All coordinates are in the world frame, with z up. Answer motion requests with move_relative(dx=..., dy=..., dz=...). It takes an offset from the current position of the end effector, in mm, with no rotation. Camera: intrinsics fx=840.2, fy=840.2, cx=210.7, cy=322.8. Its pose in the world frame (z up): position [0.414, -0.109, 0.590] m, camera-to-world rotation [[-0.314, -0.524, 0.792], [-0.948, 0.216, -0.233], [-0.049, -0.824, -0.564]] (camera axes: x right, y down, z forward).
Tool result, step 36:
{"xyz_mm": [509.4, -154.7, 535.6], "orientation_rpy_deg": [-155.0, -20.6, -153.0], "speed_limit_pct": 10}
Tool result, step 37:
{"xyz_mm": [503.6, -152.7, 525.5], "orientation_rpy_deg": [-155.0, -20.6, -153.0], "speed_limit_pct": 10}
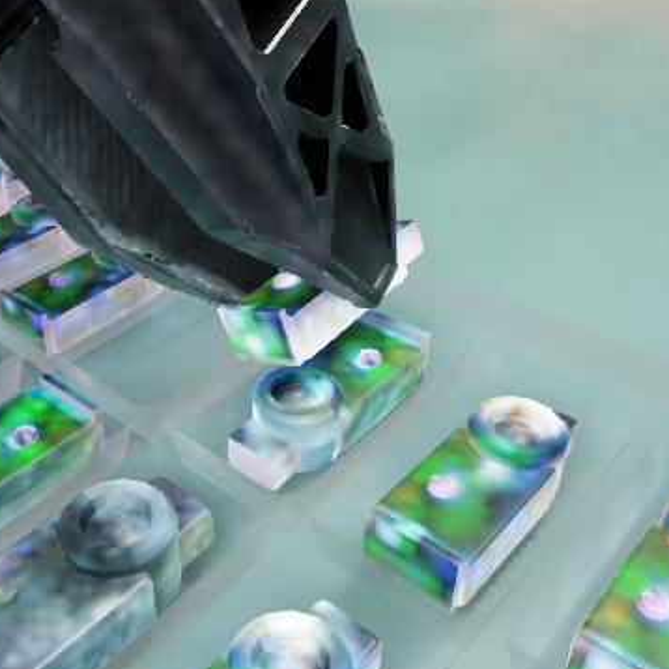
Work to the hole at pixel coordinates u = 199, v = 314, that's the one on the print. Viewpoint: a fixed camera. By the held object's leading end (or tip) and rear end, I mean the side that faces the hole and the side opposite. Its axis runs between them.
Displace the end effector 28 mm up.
move_relative(dx=0.0, dy=0.0, dz=28.0)

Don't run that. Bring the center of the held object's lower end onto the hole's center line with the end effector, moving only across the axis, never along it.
move_relative(dx=11.7, dy=17.7, dz=0.0)
